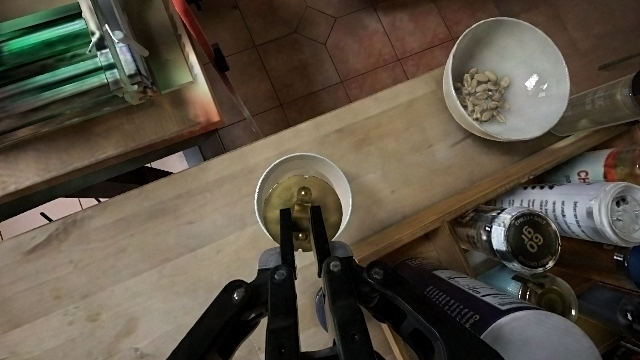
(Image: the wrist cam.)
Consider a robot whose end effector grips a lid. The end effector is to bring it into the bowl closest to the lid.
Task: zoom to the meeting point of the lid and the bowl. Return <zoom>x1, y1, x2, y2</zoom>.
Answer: <zoom>180, 120, 410, 350</zoom>
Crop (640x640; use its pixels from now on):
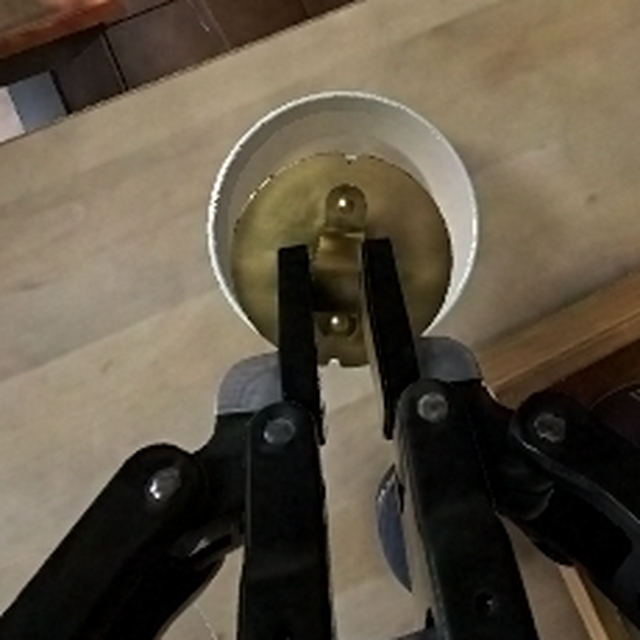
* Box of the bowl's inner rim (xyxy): [214, 97, 473, 356]
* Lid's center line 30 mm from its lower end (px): (336, 295)
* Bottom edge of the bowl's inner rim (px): (344, 357)
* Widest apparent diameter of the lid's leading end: 221 px
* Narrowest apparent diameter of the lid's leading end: 213 px
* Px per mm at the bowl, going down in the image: 3.1
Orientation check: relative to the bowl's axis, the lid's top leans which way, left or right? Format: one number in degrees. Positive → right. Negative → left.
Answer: -2
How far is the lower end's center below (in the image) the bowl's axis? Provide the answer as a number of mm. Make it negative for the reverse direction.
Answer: 10
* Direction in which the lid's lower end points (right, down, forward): [-0.04, -0.11, 0.99]
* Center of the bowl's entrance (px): (345, 223)
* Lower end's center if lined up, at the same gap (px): (346, 222)
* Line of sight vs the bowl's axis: 1°
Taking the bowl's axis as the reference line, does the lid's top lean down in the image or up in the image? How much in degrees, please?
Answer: Down, 12°
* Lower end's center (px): (342, 261)
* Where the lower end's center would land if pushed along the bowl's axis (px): (342, 256)
